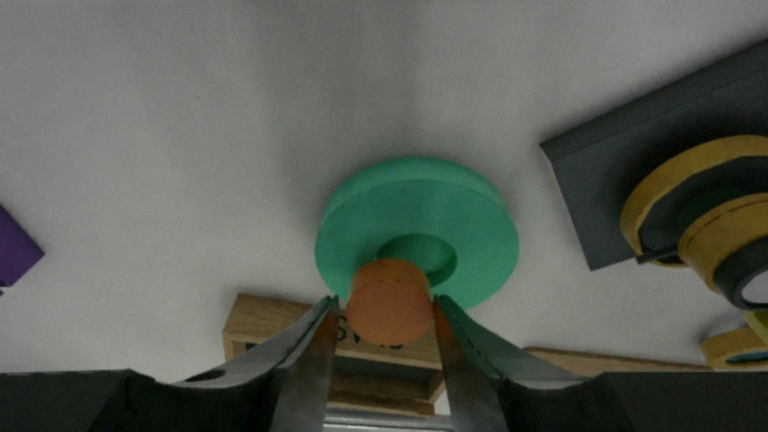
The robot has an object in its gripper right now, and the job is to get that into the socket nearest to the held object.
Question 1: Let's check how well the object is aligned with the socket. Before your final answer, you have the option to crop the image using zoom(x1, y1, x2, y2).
zoom(260, 160, 500, 400)
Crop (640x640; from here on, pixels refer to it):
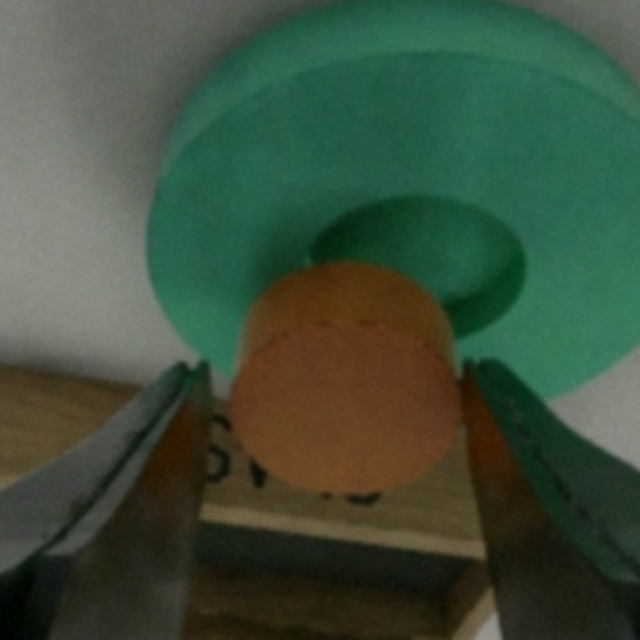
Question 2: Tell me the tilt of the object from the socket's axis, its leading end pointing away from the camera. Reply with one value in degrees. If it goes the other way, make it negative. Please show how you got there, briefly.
If it were straight, the object would be seen about 52° from end-on
It's seen about 41° from end-on
Its back end leans 52 - 41 = 11° closer to the camera, so its leading end points farther from the camera
=> 11
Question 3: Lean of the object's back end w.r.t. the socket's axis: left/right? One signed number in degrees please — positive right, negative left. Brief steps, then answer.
Leading end at (346, 348)
10 mm back along its center line: (346, 391)
If it were straight, that would be at (345, 399)
The difference has a component of 1.1 px right
At about 6.29 px/mm, that's 1.1 / 6.29 = 0.2 mm
Its back end leans asin(0.2 / 10) = 1° that way, so its leading end points left
=> 1
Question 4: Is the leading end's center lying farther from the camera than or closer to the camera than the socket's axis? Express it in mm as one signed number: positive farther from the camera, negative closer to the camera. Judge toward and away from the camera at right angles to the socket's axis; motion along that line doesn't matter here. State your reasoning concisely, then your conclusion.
Leading end at (346, 348), socket at (414, 276)
Gap along the axis ≈ 8.3 mm
Pushed straight in, it lands at (346, 310)
Its miss has a component of 32.6 px farther from the camera
Scale that way ≈ 3.88 px/mm
Offset = 32.6 / 3.88 = 8.4 mm
=> 8.4
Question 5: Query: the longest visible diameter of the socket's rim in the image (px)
223 px
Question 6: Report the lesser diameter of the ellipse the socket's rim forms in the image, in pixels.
151 px
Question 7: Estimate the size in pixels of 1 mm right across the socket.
6.0
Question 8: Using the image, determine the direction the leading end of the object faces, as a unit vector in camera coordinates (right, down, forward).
[0.01, -0.48, 0.88]
